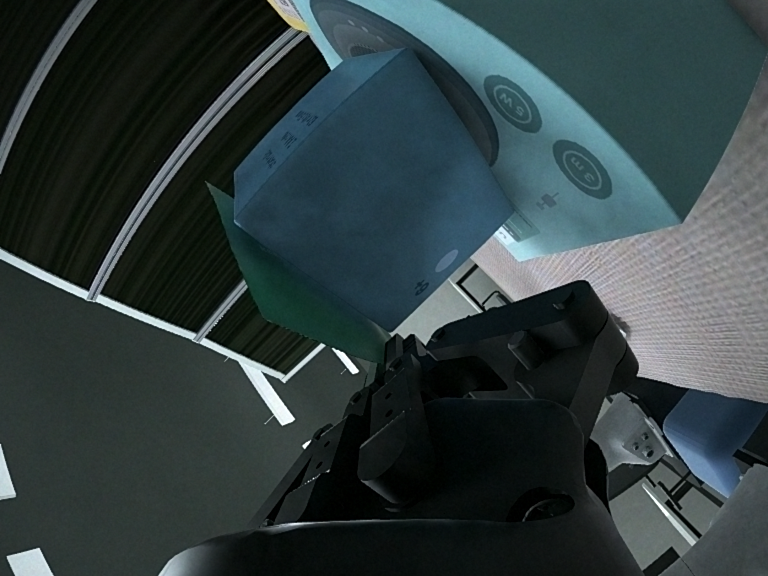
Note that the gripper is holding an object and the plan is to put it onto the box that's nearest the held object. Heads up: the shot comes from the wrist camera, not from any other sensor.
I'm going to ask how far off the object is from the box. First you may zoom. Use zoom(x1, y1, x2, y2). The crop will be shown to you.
zoom(110, 20, 530, 440)
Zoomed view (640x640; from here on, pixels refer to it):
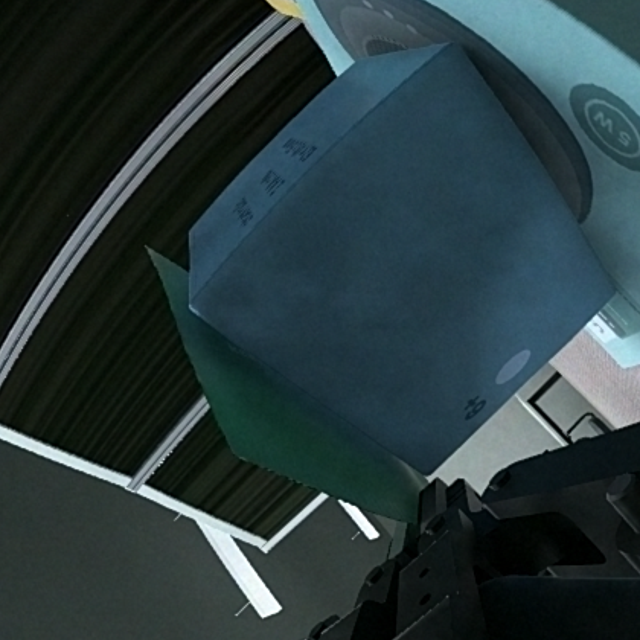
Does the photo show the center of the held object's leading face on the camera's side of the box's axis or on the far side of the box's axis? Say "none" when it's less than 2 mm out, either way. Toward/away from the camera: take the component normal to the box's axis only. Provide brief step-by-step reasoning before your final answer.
Leading end at (321, 395), box at (298, 350)
Gap along the axis ≈ 3.0 mm
Pushed straight on, it lands at (329, 388)
Its miss has a component of 6.3 px towards the camera
Scale that way ≈ 0.71 px/mm
Offset = 6.3 / 0.71 = 8.9 mm
Final answer: Camera's side
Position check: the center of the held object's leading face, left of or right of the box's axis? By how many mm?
Right, 14.1 mm
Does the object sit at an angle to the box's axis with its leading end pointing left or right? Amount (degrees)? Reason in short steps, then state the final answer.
Leading end at (321, 395)
10 mm back along its center line: (298, 420)
If it were straight, that would be at (298, 420)
The difference has a component of 0.1 px right
At about 3.47 px/mm, that's 0.1 / 3.47 = 0.0 mm
Its tail end leans asin(0.0 / 10) = 0° that way
Final answer: 0°
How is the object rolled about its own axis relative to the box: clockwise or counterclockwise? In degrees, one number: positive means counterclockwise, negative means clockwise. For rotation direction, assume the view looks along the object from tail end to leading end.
-12
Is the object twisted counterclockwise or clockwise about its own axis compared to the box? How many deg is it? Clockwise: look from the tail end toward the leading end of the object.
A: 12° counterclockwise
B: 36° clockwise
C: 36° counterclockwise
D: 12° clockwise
D
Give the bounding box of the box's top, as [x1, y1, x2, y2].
[185, 232, 429, 481]
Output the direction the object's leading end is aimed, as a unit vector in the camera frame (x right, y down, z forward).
[0.70, -0.70, -0.12]
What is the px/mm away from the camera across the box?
0.7
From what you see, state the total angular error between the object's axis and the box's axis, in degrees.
0°
